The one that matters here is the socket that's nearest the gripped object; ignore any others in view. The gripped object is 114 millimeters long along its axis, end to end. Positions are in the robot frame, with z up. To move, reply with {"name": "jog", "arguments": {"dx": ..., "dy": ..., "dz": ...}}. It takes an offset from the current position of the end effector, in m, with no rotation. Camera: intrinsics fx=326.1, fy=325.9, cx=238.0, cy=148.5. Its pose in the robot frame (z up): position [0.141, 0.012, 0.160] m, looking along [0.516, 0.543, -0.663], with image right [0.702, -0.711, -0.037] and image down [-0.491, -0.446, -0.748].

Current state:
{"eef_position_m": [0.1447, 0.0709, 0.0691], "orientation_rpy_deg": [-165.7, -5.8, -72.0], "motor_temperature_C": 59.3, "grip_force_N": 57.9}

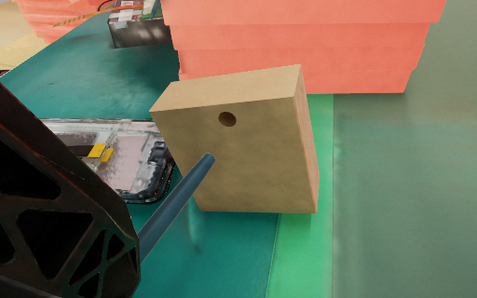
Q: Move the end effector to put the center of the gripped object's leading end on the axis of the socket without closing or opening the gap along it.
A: {"name": "jog", "arguments": {"dx": -0.0001, "dy": 0.0002, "dz": 0.0001}}
